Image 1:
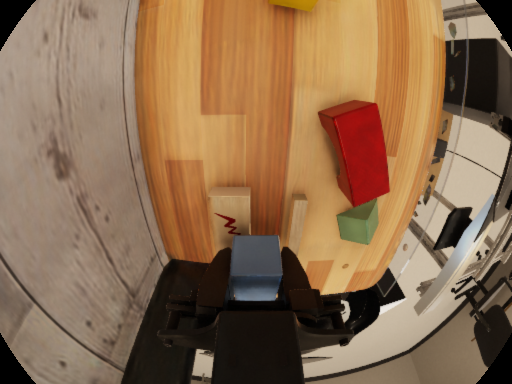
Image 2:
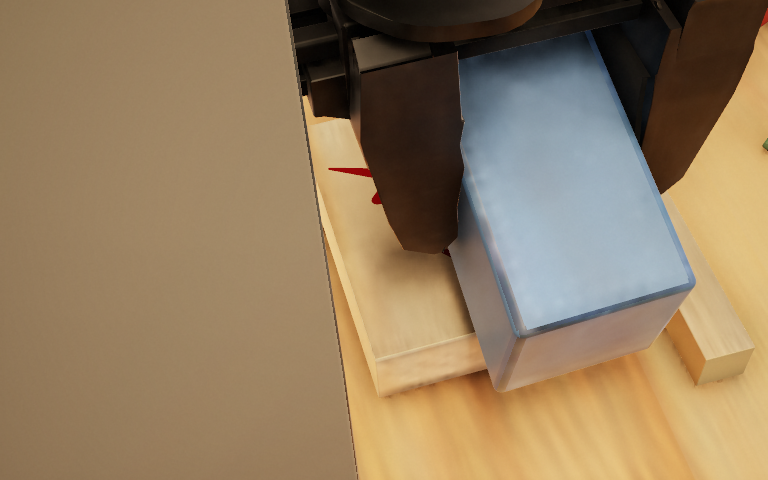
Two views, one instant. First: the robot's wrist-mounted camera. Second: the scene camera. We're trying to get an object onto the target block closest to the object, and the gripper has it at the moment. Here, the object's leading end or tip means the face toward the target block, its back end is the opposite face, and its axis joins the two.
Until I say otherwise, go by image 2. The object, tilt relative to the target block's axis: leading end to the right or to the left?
Left

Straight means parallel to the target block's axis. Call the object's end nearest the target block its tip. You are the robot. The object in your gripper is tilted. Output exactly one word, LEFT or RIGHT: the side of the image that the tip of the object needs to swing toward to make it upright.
RIGHT

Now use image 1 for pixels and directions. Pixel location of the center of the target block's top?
[231, 232]

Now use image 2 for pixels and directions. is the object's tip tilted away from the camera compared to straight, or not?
yes

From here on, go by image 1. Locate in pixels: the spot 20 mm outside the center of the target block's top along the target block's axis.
[228, 250]

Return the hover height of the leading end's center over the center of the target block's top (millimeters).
10.9

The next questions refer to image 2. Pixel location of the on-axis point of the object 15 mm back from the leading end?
[533, 186]

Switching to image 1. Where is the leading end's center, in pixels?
[255, 257]

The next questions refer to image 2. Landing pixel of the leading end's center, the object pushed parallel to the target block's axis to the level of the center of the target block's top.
[515, 254]

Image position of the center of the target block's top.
[402, 216]

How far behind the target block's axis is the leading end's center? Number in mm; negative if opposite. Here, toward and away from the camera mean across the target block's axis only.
-8.5

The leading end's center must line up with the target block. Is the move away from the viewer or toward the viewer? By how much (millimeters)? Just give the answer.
8.5 mm away

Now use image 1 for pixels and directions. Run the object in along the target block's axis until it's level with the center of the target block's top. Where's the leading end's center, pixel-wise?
[255, 247]

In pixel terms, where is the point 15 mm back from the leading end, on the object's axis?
[255, 275]

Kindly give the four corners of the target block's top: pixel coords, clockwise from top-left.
[207, 196], [250, 196], [250, 260], [216, 259]

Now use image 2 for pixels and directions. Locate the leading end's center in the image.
[519, 221]

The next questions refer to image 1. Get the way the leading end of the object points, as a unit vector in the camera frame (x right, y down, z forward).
[0.00, -0.66, 0.75]

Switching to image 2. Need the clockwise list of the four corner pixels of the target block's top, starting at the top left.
[296, 125], [425, 94], [524, 321], [374, 362]

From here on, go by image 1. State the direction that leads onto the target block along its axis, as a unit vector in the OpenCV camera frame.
[0.00, -0.46, 0.89]

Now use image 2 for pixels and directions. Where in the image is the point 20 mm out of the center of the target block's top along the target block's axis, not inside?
[399, 150]
